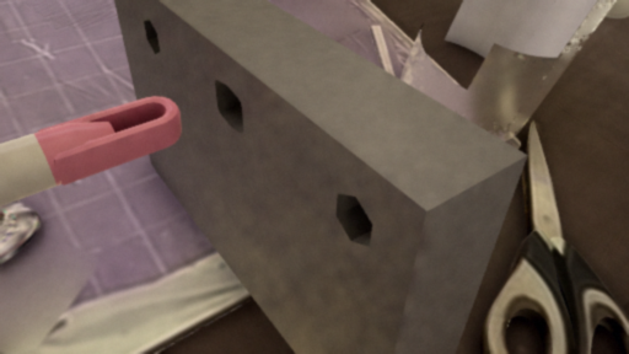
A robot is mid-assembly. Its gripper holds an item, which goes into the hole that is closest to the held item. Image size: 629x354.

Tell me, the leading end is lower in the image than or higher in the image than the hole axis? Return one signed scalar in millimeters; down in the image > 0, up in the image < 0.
-2
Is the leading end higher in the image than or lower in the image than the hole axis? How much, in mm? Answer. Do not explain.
2 mm higher
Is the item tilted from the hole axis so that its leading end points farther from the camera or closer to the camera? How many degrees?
0°
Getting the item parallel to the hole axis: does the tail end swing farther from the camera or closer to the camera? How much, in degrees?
0°
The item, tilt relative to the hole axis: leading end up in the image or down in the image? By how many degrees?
0°
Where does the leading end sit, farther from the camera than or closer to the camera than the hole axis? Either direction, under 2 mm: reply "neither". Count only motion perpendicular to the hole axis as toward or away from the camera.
neither
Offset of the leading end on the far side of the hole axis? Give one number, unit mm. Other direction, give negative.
-1
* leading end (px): [178, 115]
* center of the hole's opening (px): [229, 106]
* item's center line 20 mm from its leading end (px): [101, 141]
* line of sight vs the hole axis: 68°
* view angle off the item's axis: 73°
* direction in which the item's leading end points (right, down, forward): [0.80, -0.37, 0.47]
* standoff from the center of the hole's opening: 14 mm
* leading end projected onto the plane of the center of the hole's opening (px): [227, 99]
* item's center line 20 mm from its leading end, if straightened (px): [101, 140]
